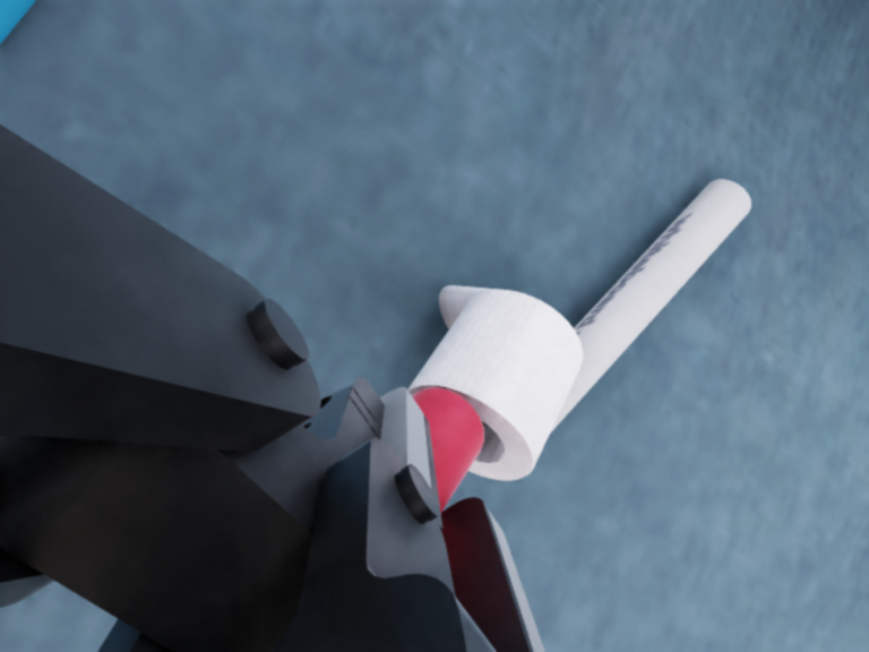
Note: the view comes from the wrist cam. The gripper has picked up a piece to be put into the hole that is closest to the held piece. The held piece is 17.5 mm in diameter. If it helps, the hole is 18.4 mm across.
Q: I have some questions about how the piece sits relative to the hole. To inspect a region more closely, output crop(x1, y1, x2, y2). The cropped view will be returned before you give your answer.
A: crop(360, 290, 540, 470)
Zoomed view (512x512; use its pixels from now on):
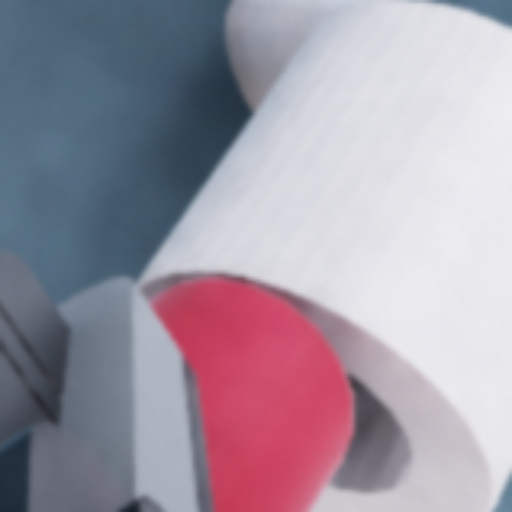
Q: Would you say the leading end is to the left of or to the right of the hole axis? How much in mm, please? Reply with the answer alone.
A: 4.7 mm left
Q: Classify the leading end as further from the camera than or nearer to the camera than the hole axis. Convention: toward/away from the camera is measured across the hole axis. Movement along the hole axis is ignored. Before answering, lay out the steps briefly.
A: Leading end at (245,378), hole at (299,413)
Gap along the axis ≈ 3.0 mm
Pushed straight in, it lands at (264,347)
Its miss has a component of 38.6 px nearer to the camera
Scale that way ≈ 6.41 px/mm
Offset = 38.6 / 6.41 = 6.0 mm
Final answer: Nearer
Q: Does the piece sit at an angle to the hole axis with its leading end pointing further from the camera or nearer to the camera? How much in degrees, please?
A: 20° further
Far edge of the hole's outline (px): (270,459)
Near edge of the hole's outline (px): (332,362)
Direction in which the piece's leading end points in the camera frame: [0.44, -0.40, 0.80]
